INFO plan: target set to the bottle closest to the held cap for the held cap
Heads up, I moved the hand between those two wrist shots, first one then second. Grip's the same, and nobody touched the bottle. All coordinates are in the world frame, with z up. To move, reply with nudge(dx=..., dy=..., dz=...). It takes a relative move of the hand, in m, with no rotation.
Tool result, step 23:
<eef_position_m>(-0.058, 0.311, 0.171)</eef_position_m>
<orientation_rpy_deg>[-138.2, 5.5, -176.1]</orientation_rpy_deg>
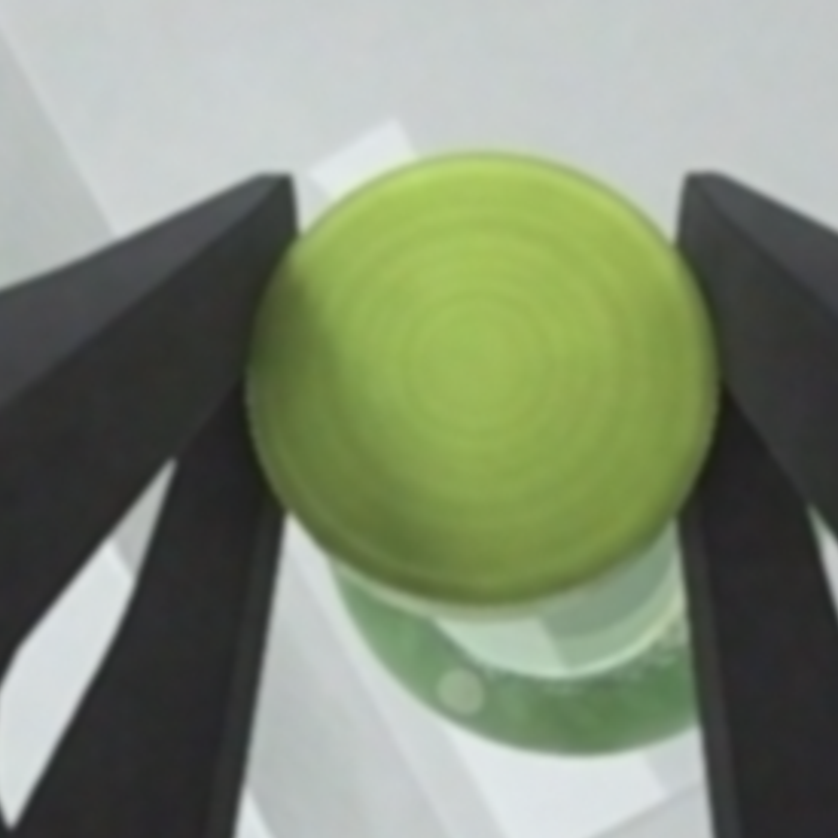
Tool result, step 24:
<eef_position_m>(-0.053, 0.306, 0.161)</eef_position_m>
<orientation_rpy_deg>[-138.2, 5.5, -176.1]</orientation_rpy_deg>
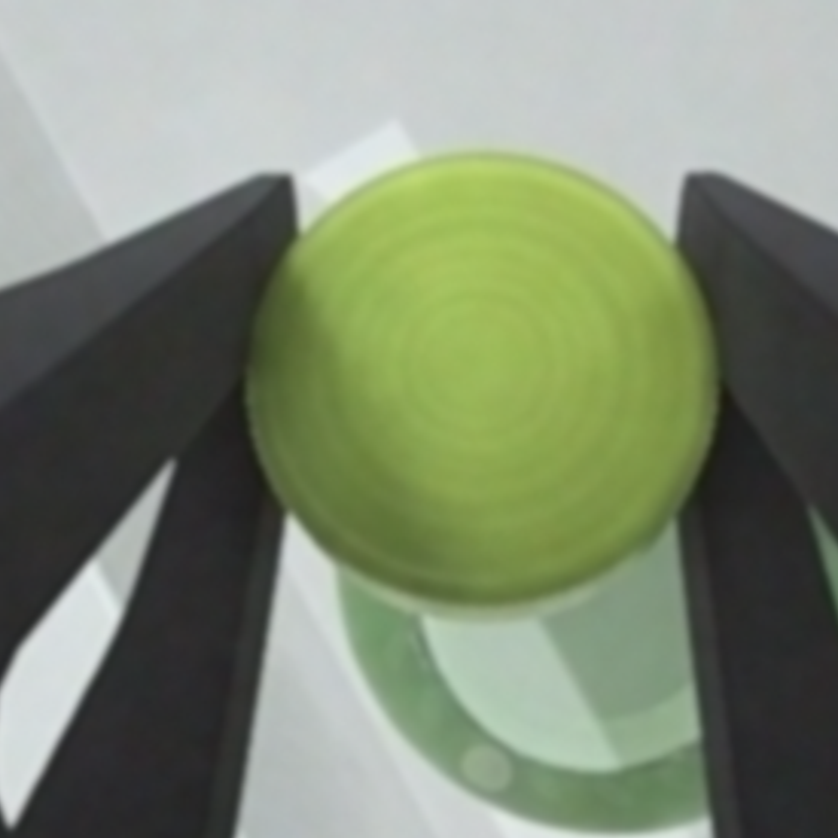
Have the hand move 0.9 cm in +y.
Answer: nudge(dx=0.000, dy=0.009, dz=0.000)

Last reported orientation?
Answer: [-138.2, 5.5, -176.1]

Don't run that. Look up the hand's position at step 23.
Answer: (-0.058, 0.311, 0.171)
